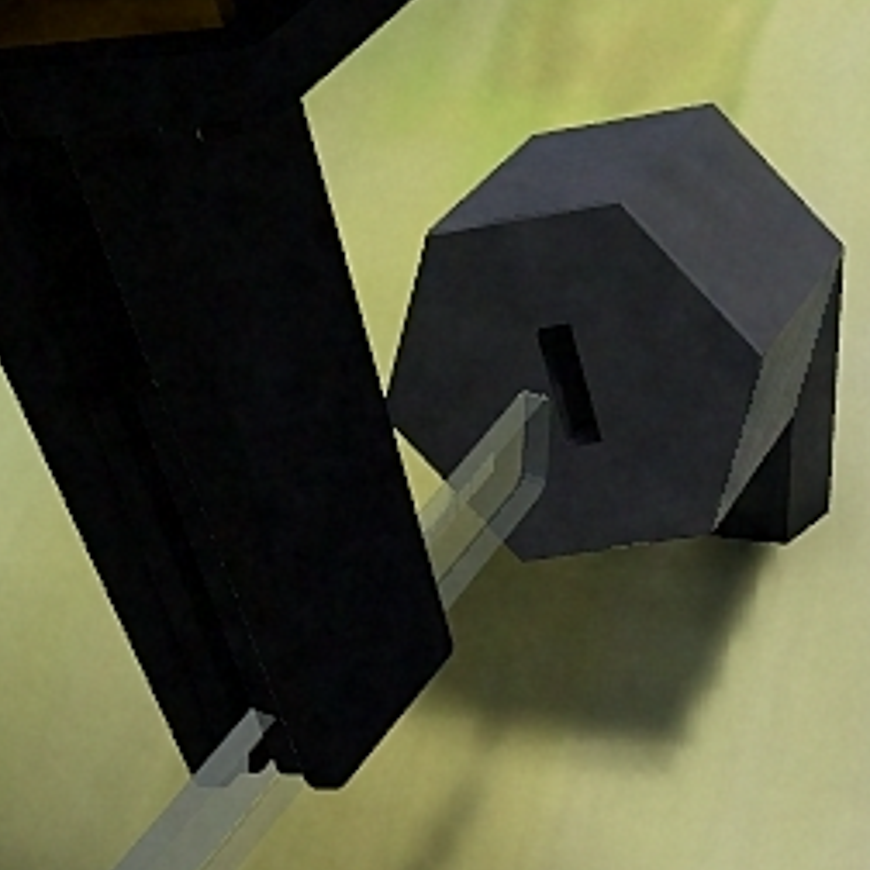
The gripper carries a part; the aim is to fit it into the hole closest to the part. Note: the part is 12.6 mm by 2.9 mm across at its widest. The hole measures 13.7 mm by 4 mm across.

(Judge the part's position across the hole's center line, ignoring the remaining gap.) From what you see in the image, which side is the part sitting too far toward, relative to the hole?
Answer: The left
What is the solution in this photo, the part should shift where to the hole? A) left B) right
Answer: B
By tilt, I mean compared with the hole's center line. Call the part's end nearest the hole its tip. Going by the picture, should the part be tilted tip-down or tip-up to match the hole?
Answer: tip-down
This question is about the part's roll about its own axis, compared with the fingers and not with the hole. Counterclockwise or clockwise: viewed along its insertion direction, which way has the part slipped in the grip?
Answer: It has slipped clockwise in the grip.
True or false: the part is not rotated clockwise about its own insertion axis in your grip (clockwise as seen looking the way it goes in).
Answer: False
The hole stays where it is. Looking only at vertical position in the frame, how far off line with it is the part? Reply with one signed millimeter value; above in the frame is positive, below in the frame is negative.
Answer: -2.7 mm
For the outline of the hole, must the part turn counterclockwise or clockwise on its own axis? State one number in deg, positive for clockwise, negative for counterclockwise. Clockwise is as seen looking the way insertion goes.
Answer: -23
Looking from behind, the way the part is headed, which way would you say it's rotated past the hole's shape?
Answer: Clockwise.
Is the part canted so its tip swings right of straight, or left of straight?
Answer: Right
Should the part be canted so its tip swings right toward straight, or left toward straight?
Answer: Left
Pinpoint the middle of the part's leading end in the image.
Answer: (536, 436)
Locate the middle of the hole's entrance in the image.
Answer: (569, 385)
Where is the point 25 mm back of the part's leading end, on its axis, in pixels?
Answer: (431, 562)
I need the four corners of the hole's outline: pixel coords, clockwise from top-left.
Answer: (535, 329), (569, 323), (602, 442), (568, 447)
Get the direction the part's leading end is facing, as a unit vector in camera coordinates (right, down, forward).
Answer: [0.33, -0.52, 0.79]
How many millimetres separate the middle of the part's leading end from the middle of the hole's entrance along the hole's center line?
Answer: 8.5 mm
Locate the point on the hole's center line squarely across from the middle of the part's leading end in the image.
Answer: (545, 412)
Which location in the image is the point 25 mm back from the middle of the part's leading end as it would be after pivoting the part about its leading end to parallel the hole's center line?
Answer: (461, 523)
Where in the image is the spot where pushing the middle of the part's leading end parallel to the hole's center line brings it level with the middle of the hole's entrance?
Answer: (560, 408)
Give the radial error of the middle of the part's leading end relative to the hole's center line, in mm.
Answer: 2.9
